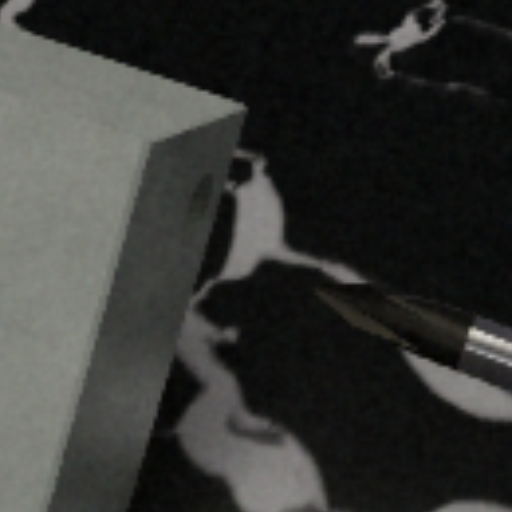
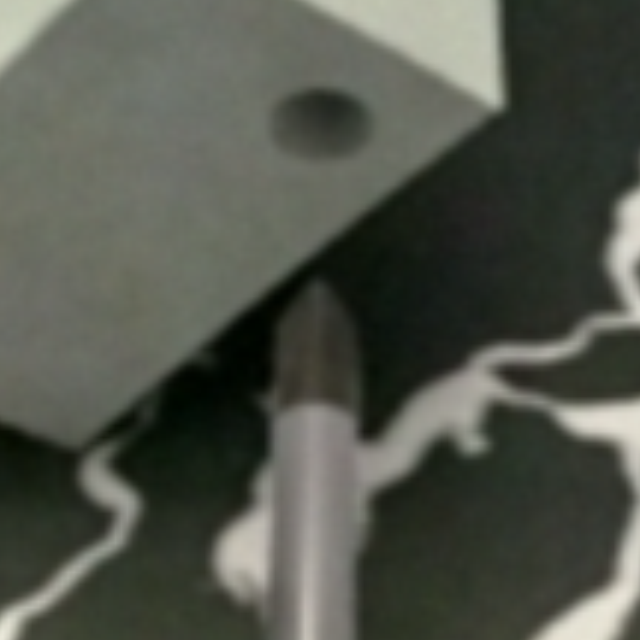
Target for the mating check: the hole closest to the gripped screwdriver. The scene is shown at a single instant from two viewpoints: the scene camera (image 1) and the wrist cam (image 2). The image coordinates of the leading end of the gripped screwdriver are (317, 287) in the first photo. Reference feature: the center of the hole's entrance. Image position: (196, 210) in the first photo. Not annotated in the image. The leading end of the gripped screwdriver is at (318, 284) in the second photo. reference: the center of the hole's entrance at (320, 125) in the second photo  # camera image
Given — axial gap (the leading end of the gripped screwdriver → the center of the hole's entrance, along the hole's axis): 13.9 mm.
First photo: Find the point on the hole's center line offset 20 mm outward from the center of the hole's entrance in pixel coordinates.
(381, 276)
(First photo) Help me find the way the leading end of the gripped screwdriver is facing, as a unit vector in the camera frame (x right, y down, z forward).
[-0.91, -0.34, 0.25]
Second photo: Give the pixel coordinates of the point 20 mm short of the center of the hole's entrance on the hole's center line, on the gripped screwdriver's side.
(319, 293)
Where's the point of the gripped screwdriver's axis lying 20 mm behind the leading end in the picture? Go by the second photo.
(313, 468)
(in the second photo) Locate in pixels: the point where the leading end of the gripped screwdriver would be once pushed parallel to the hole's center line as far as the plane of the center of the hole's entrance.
(319, 170)
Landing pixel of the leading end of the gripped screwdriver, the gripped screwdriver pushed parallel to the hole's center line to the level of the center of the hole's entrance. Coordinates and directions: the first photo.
(194, 242)
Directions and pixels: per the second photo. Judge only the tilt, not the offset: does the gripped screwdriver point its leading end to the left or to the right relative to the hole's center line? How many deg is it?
1 degree right
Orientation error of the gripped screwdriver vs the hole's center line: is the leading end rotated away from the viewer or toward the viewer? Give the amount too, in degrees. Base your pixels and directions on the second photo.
0 degrees
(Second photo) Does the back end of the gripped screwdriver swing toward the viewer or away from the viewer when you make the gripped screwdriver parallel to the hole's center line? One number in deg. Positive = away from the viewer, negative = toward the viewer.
0
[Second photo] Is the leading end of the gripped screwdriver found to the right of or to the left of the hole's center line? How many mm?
0.1 mm left
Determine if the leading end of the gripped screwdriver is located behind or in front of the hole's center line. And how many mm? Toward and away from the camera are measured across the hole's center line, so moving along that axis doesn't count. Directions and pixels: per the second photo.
5.3 mm behind
